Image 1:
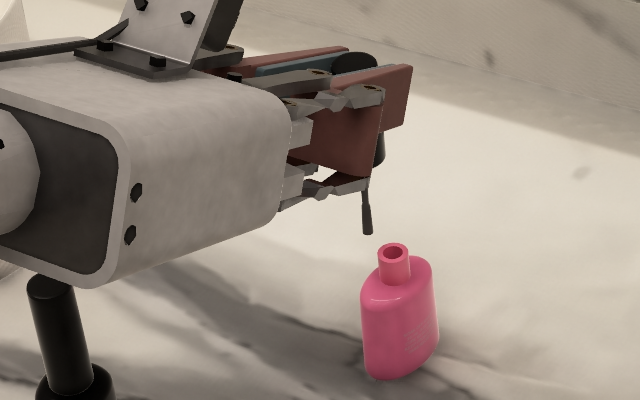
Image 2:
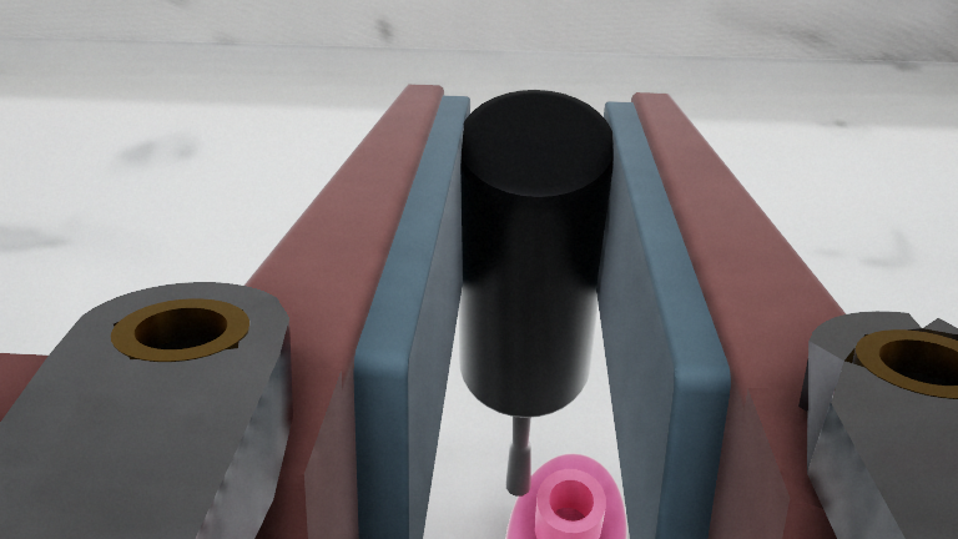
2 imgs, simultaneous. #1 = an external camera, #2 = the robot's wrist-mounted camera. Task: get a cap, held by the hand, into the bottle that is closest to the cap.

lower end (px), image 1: [368, 231]
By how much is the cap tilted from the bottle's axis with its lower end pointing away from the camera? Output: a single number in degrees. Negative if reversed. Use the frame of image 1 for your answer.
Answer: -1
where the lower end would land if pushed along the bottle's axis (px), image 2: [517, 506]
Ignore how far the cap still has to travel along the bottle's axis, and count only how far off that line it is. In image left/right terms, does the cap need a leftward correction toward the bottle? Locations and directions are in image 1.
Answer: No
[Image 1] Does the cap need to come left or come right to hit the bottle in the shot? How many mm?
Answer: Right, 8.0 mm
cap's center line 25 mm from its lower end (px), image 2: [522, 397]
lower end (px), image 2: [518, 484]
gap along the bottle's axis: 7.7 mm
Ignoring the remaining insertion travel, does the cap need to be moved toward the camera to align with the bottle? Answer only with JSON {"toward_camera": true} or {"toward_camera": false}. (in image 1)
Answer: {"toward_camera": true}
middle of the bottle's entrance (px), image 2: [571, 500]
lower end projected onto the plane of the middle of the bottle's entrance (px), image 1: [369, 248]
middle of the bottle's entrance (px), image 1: [392, 252]
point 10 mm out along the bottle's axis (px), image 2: [575, 471]
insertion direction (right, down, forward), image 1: [0.10, 0.78, 0.62]
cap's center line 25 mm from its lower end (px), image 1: [363, 175]
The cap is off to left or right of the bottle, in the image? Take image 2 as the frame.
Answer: Left
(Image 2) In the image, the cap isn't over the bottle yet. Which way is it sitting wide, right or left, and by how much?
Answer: Left, 8.5 mm
